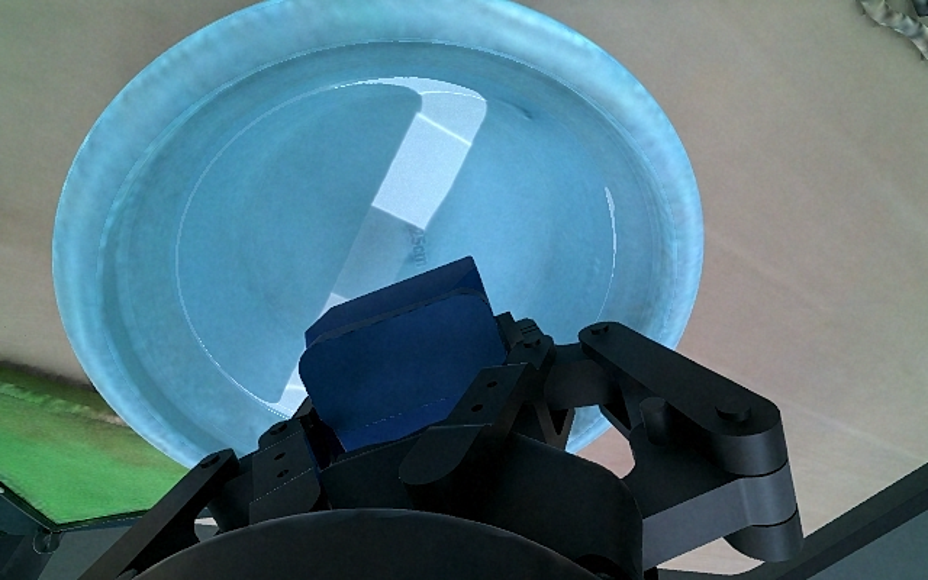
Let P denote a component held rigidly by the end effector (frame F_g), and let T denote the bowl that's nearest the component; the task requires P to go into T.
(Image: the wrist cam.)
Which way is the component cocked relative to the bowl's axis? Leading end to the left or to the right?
Right

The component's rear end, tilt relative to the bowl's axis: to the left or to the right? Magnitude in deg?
Left, 6°

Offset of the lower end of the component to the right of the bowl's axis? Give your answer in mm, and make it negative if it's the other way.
2

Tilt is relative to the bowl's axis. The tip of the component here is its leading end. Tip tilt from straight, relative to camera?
22° away from the camera.

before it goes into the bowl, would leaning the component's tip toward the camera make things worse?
no

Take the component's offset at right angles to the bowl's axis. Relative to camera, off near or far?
Near

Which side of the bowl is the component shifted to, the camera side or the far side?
The camera side, 2 mm.
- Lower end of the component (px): [425, 352]
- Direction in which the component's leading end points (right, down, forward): [-0.04, -0.22, 0.98]
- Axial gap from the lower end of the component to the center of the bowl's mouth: 16 mm
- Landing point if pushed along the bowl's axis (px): [422, 328]
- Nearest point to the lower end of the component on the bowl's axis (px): [421, 355]
